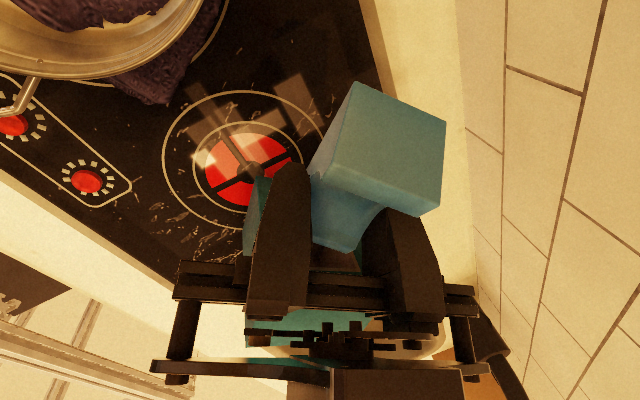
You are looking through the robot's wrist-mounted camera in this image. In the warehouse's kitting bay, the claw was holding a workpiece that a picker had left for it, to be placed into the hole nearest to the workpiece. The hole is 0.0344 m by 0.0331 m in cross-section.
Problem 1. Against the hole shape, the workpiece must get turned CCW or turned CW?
CCW

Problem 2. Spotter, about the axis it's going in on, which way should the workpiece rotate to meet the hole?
Counterclockwise

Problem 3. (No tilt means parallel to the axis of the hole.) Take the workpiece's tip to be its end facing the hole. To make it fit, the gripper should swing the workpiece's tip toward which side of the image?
Right

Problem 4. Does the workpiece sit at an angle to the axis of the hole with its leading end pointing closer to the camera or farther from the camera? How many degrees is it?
Farther, 31°

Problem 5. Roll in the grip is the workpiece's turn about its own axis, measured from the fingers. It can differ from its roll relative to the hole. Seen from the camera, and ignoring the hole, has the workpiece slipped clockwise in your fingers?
Yes

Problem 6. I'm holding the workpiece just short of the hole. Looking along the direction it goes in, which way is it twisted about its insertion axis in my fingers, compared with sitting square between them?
Clockwise
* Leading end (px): [323, 214]
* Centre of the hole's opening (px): [313, 239]
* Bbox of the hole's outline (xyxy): [274, 213, 356, 268]
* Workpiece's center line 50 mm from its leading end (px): [374, 161]
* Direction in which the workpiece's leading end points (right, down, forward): [-0.28, 0.35, 0.89]
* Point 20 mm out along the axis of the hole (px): [327, 207]
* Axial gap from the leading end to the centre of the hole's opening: 15.3 mm
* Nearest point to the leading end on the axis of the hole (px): [324, 215]
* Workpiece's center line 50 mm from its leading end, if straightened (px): [370, 108]
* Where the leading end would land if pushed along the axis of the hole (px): [313, 239]
